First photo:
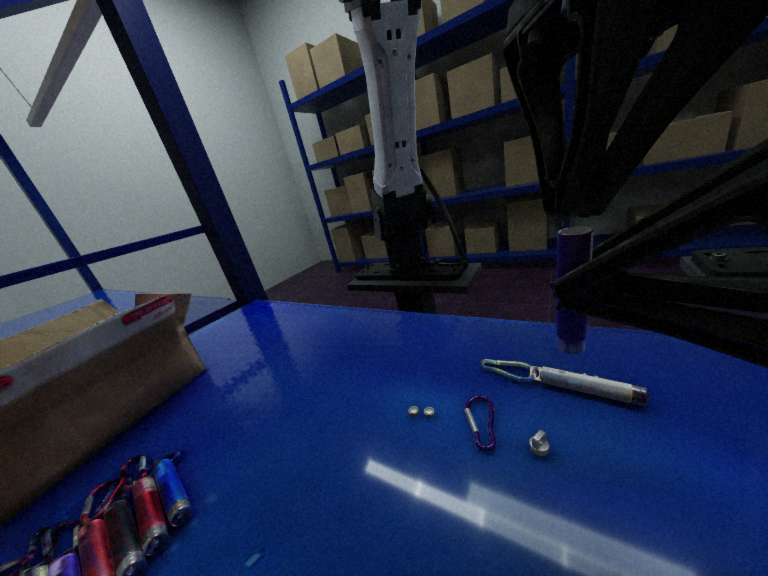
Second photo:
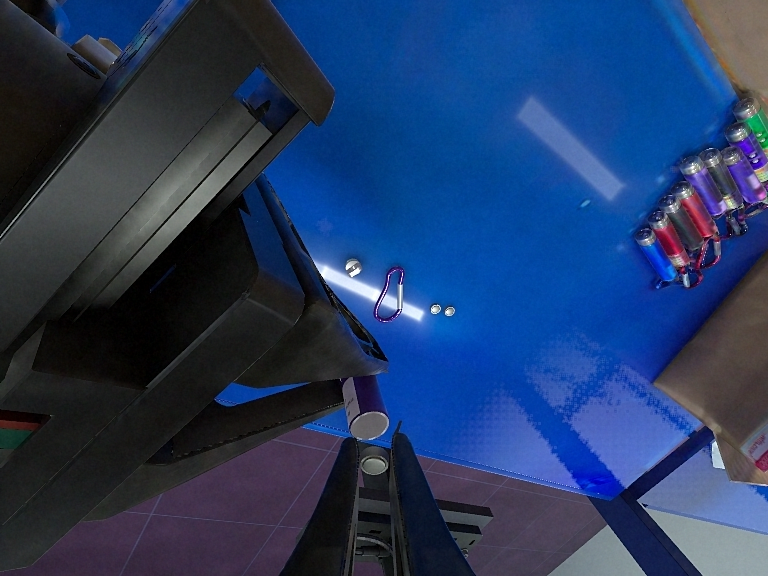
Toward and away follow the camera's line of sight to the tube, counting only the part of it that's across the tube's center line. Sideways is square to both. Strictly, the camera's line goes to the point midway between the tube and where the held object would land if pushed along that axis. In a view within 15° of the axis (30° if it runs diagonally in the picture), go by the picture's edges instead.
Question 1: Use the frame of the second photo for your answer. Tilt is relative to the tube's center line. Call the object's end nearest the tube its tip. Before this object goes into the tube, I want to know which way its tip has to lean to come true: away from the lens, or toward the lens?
Toward the lens

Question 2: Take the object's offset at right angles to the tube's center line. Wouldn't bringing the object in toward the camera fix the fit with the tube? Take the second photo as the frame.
Yes

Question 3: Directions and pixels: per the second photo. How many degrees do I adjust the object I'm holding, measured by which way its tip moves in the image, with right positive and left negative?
-11°

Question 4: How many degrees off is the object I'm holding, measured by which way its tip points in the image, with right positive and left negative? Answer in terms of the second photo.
11°
